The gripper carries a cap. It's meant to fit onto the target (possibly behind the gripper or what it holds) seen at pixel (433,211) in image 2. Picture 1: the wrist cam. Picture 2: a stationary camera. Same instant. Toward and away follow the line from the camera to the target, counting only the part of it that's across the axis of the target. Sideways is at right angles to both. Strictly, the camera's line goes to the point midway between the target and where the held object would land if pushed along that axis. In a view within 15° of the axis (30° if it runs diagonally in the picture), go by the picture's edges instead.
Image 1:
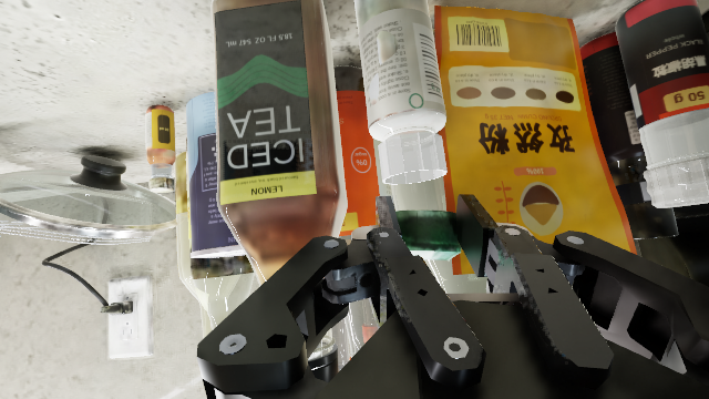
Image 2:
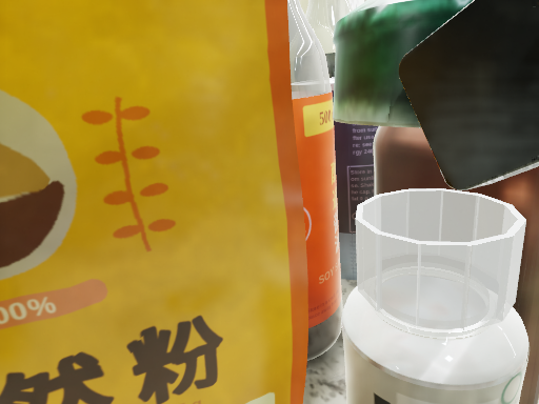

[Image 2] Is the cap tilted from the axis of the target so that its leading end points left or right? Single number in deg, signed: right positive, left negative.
-4
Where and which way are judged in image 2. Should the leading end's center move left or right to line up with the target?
Right
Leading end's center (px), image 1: (419, 214)
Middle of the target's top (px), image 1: (414, 177)
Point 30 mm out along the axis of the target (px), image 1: (421, 235)
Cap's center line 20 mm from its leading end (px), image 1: (420, 253)
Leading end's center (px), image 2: (429, 123)
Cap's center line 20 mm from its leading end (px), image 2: (440, 17)
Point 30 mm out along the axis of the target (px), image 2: (440, 67)
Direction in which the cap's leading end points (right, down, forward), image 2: [0.00, 0.97, 0.26]
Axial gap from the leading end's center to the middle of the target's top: 19.2 mm
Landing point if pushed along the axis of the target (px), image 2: (425, 210)
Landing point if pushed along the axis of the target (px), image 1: (414, 178)
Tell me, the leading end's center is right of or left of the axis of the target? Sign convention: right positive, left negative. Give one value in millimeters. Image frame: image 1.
0.2
